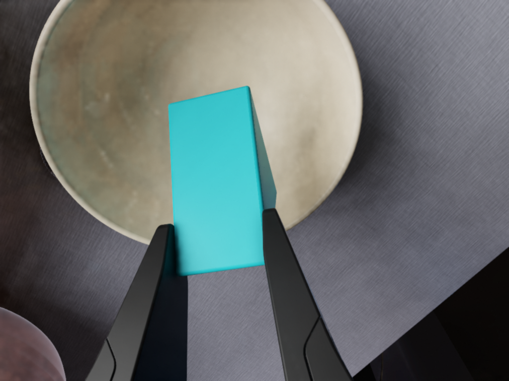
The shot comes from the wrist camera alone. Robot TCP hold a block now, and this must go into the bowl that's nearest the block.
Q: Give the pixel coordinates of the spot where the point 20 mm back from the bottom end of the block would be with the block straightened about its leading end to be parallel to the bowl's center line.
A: [226, 178]
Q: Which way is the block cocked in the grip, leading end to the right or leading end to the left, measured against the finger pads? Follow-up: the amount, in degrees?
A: 0°
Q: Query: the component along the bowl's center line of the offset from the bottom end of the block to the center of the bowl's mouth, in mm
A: 9.5
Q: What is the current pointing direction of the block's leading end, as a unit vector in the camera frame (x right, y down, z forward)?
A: [0.10, -0.47, 0.88]
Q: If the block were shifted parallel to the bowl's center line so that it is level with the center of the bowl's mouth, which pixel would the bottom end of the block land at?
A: [224, 138]
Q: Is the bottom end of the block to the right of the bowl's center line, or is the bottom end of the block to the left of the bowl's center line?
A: right
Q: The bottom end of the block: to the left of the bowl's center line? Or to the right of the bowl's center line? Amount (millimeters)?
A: 7.7 mm right
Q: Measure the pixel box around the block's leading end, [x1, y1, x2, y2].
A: [168, 84, 277, 206]
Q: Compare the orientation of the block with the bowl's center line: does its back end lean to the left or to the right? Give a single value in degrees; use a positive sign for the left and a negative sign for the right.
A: 11
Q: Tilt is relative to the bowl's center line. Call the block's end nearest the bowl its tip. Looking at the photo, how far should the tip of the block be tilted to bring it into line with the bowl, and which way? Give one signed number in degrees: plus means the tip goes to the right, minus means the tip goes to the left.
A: -11°
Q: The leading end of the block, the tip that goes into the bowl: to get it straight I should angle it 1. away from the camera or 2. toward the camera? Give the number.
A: 2
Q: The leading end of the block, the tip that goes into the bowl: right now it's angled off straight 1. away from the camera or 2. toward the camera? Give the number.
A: 1
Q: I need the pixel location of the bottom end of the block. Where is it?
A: [225, 150]
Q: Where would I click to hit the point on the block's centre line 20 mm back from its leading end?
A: [214, 175]
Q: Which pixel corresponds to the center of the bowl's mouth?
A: [203, 130]
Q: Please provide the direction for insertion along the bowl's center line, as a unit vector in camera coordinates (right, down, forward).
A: [-0.09, -0.53, 0.84]
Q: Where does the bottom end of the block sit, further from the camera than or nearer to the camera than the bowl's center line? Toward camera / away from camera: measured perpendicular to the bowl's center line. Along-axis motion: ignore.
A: further
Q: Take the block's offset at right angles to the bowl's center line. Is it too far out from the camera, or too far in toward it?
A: Too far out from the camera, 3.5 mm.
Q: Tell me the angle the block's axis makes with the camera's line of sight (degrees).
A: 25
